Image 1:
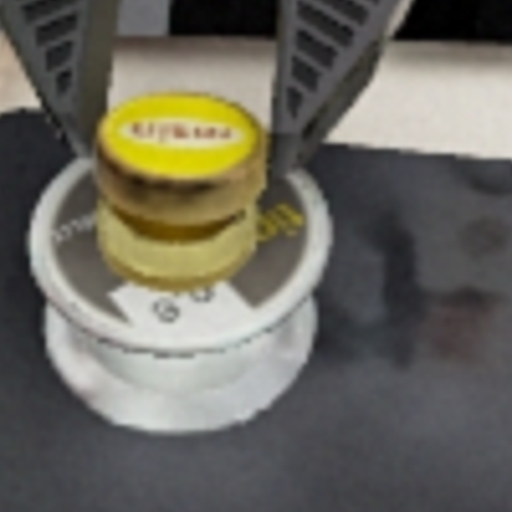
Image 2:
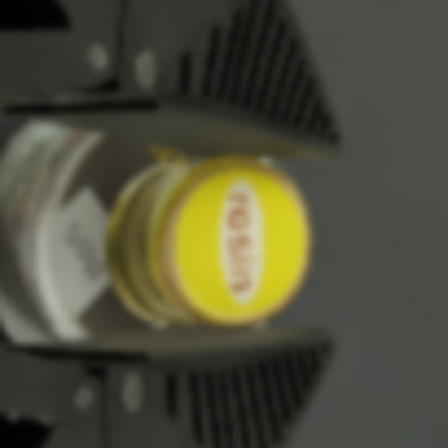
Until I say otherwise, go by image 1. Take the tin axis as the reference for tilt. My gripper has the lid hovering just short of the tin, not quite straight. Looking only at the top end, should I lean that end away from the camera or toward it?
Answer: Toward the camera.
